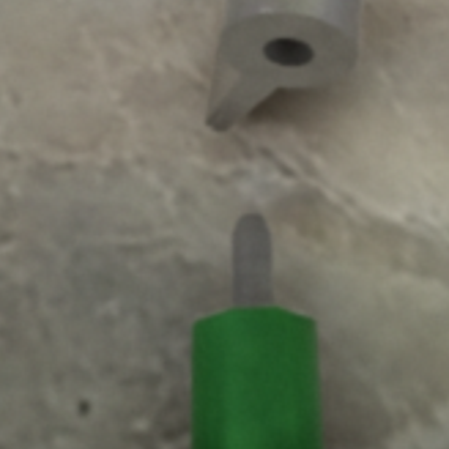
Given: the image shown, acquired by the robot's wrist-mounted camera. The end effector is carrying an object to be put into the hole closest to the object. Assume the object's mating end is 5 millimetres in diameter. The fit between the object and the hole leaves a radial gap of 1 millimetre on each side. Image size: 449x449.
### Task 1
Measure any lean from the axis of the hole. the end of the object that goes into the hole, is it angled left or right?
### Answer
left

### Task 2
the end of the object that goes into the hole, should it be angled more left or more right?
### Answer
right

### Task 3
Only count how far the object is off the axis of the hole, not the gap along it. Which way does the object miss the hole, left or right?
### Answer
left

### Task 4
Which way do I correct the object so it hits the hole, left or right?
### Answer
right
